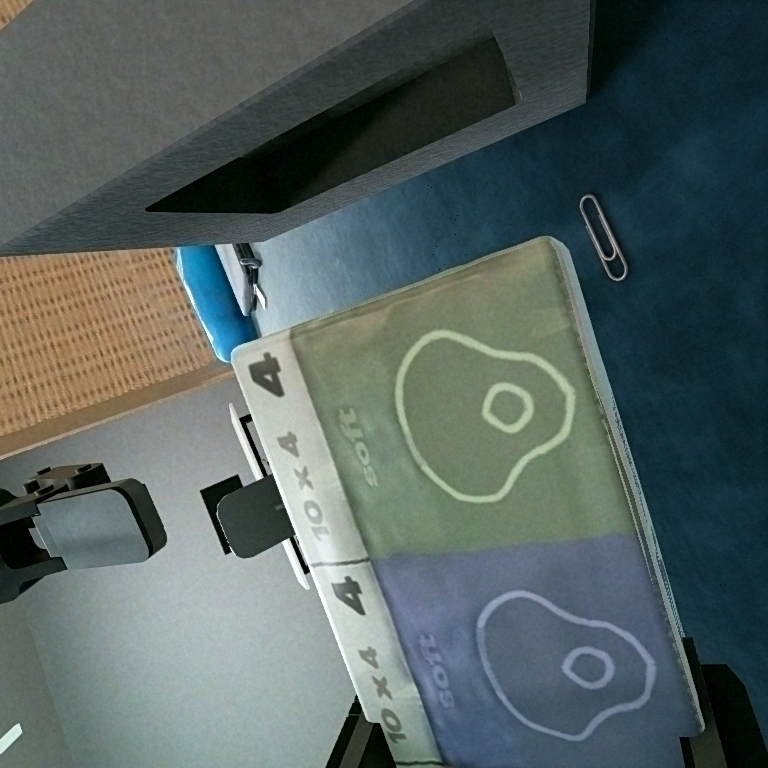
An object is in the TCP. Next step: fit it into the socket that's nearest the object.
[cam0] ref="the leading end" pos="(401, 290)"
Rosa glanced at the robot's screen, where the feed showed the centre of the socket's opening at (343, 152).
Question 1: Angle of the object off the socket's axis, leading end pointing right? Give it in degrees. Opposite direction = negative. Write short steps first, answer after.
Leading end at (401, 290)
50 mm back along its center line: (465, 481)
If it were straight, that would be at (461, 477)
The difference has a component of 2.3 px right
At about 3.95 px/mm, that's 2.3 / 3.95 = 0.6 mm
Its tail end leans asin(0.6 / 50) = 1° that way, so its leading end points left
So: -1
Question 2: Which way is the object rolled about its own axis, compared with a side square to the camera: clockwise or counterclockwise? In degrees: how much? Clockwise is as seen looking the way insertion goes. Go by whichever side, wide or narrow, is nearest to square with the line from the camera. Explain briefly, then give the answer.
Across its leading end, its midline runs from (282, 333) to (556, 233)
Square to the camera, that would run from (262, 338) to (549, 238)
So it's rolled about 20° counterclockwise
So: Counterclockwise, 20°
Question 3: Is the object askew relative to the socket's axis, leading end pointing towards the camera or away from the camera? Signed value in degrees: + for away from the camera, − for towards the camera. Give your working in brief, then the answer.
Leading end at (401, 290)
50 mm back along its center line: (465, 481)
If it were straight, that would be at (461, 477)
The difference has a component of 4.7 px towards the camera
At about 1.59 px/mm, that's 4.7 / 1.59 = 3.0 mm
Its tail end leans asin(3.0 / 50) = 3° that way, so its leading end points away from the camera
So: +3
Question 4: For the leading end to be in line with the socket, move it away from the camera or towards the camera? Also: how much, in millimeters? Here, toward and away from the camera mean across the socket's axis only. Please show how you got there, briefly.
Leading end at (401, 290), socket at (343, 152)
Gap along the axis ≈ 33.6 mm
Pushed straight in, it lands at (356, 147)
Its miss has a component of 0.2 px towards the camera
Scale that way ≈ 1.24 px/mm
Offset = 0.2 / 1.24 = 0.2 mm
So: Away, 0.2 mm
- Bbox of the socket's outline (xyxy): [136, 22, 524, 215]
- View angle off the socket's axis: 75°
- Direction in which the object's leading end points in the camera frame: [-0.32, -0.94, -0.12]
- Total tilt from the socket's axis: 3°
